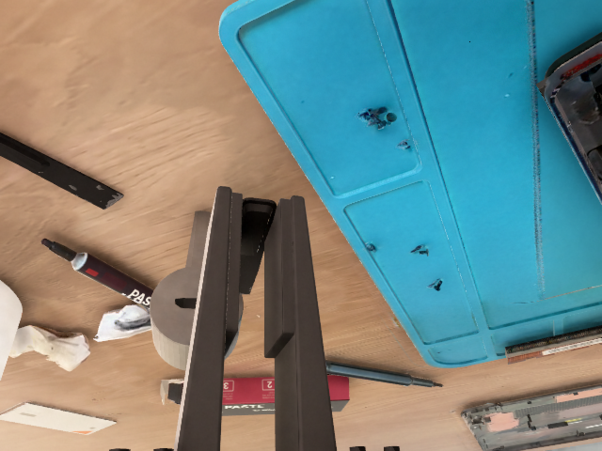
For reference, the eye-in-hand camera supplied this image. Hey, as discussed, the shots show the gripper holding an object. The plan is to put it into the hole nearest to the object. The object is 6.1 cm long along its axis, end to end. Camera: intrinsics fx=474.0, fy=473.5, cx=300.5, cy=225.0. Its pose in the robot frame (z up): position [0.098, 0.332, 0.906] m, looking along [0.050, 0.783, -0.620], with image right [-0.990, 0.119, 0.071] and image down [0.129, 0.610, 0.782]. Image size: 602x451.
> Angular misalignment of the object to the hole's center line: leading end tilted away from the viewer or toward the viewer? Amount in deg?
away, 4.3°

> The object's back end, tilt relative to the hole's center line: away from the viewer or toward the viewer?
toward

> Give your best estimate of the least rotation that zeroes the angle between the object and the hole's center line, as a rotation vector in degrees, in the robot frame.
[4, -1, 5]

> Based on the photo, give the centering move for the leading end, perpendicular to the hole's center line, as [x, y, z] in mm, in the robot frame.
[11.6, -3.7, -3.1]

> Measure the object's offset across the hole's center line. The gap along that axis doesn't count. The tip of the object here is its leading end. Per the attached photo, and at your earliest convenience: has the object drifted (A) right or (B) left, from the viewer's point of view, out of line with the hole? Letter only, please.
A

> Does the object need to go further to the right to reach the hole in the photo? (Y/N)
N

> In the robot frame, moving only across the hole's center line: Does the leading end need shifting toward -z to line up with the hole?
yes

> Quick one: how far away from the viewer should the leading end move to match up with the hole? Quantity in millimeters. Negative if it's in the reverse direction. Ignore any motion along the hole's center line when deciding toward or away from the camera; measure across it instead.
3

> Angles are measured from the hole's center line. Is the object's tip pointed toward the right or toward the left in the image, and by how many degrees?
Toward the left, 4.8°

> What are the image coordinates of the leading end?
(229,294)

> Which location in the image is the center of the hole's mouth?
(197,303)

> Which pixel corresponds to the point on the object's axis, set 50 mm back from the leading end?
(254,223)

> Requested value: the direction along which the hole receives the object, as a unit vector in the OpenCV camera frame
[-0.18, 0.62, 0.76]

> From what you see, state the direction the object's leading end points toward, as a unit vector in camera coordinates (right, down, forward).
[-0.27, 0.55, 0.79]

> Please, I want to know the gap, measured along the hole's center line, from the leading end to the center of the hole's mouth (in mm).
13 mm

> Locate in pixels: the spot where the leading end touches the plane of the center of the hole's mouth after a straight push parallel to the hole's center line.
(227,311)
